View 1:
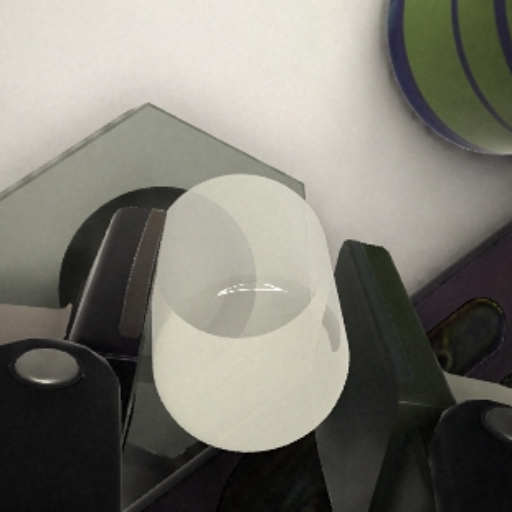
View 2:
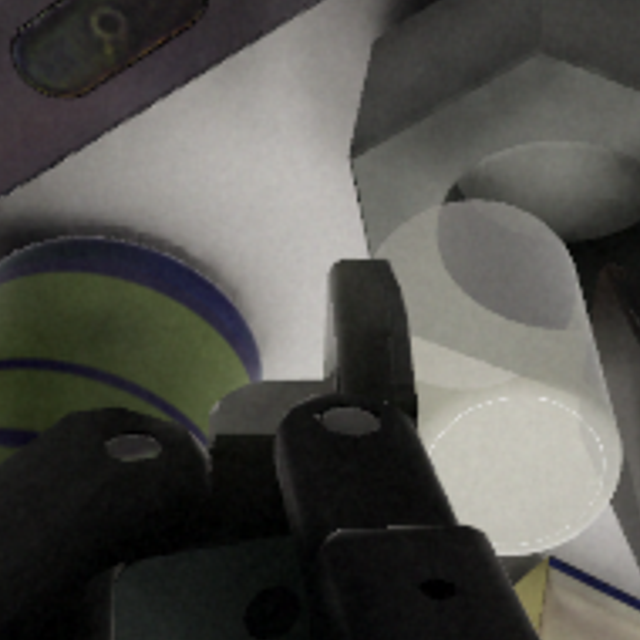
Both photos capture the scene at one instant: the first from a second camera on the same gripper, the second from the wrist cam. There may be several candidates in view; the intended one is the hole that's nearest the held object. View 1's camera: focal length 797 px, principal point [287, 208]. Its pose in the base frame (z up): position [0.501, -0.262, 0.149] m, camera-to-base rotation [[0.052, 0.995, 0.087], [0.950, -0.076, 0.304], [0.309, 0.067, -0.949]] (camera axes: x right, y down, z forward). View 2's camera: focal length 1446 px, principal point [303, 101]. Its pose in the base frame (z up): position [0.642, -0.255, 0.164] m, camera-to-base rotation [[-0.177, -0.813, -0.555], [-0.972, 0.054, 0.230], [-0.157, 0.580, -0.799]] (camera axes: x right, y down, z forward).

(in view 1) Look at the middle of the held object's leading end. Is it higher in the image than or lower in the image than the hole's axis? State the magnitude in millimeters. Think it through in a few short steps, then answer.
Leading end at [240, 258], hole at [161, 285]
Gap along the axis ≈ 5.7 mm
Pushed straight in, it lands at [231, 254]
Its miss has a component of 28.2 px toward the top of the picture
Scale that way ≈ 6.3 px/mm
Offset = 28.2 / 6.3 = 4.5 mm
=> 4.5 mm higher
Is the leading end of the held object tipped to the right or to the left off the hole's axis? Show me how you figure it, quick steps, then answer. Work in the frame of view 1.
Leading end at [240, 258]
30 mm back along its center line: [250, 346]
If it were straight, that would be at [304, 291]
The difference has a component of 51.1 px to the left
At about 8.2 px/mm, that's 51.1 / 8.2 = 6.2 mm
Its back end leans asin(6.2 / 30) = 12° that way, so its leading end points to the right
=> Right
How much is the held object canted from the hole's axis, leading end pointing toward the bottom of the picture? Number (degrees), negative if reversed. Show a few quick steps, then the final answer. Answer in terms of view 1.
Leading end at [240, 258]
30 mm back along its center line: [250, 346]
If it were straight, that would be at [304, 291]
The difference has a component of 54.4 px toward the bottom of the picture
At about 8.46 px/mm, that's 54.4 / 8.46 = 6.4 mm
Its back end leans asin(6.4 / 30) = 12° that way, so its leading end points toward the top of the picture
=> -12
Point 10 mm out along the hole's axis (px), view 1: [172, 296]
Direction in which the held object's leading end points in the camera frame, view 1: [-0.10, -0.28, 0.95]
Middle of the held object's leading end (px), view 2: [469, 296]
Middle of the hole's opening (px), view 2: [560, 239]
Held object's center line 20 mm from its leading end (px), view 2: [493, 387]
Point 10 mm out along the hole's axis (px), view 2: [559, 295]
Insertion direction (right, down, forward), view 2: [0.16, -0.58, 0.80]
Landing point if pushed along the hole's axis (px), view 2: [472, 265]
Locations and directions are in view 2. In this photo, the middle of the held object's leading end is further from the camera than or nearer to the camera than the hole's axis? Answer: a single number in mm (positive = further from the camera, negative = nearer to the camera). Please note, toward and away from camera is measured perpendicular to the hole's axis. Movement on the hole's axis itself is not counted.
+5.4
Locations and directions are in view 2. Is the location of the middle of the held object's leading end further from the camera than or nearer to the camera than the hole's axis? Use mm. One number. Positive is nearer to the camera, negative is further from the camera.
-5.4
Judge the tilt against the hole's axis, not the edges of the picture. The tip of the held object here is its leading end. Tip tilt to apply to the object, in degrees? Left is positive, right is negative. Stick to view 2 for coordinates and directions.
-11°
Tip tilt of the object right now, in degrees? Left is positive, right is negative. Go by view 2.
+11°
